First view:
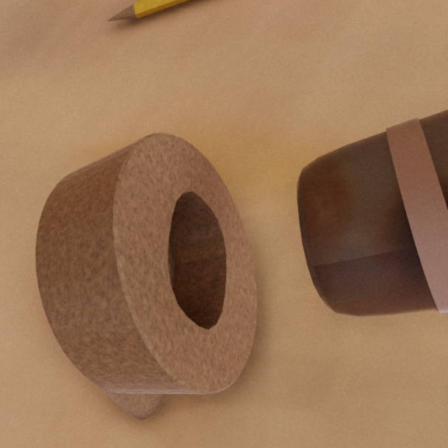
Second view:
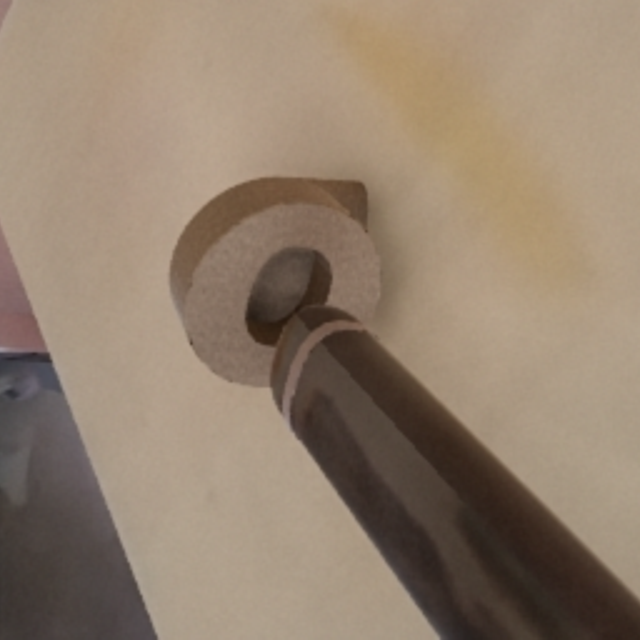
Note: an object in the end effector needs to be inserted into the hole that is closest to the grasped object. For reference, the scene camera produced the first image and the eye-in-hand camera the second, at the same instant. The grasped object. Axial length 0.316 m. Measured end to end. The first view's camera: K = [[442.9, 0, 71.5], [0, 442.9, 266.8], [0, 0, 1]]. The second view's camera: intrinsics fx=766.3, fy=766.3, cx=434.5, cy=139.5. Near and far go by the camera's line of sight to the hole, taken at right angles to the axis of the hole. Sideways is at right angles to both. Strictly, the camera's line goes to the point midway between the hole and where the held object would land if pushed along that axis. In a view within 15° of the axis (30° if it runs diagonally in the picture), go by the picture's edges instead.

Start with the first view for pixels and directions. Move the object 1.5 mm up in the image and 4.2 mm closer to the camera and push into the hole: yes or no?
No. That move goes the wrong way. Swing the object's rear end 3 deg closer to the camera, pivoting on its leading end. Move the object 1.5 mm up in the image and 4.2 mm farther from the camera. Then push it straight in.
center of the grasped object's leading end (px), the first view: x=315, y=239
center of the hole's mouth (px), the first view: x=199, y=257
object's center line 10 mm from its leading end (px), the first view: x=378, y=224
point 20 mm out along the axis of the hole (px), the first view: x=288, y=238
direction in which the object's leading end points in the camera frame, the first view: [-0.73, 0.22, 0.64]
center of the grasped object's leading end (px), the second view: x=308, y=352
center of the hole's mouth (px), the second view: x=289, y=297
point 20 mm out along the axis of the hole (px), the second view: x=312, y=330
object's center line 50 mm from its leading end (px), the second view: x=396, y=457
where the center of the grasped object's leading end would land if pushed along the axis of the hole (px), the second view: x=278, y=308
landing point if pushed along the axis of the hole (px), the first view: x=192, y=266
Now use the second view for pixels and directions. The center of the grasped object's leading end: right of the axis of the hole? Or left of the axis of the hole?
left
